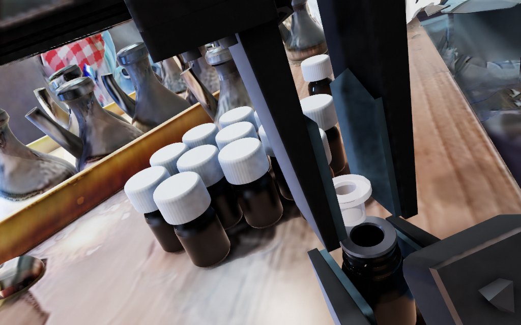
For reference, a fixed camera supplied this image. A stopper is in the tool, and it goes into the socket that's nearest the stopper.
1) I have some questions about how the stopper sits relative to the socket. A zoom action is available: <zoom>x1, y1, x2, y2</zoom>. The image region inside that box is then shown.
<zoom>310, 150, 410, 250</zoom>
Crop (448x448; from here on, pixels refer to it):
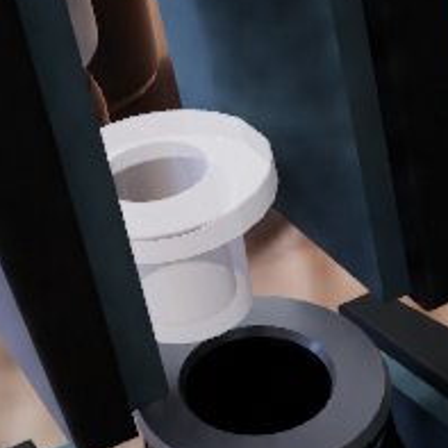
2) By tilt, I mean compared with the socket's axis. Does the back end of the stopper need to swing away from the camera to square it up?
No
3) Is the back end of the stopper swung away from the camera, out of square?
Yes
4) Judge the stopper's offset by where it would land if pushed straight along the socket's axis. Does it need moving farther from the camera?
No.
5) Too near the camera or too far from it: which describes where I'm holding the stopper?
Too far from it.
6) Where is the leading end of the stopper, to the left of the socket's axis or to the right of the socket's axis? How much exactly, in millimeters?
left, 3.8 mm
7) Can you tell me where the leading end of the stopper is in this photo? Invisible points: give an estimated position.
(187, 302)
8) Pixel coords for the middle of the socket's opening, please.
(255, 378)
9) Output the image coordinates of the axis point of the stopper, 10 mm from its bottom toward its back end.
(160, 196)
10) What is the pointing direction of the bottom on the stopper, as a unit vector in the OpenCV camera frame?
[0.31, 0.86, 0.40]
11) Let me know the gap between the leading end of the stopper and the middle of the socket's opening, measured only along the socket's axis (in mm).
5.3 mm
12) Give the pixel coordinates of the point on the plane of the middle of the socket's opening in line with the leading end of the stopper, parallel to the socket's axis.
(198, 353)
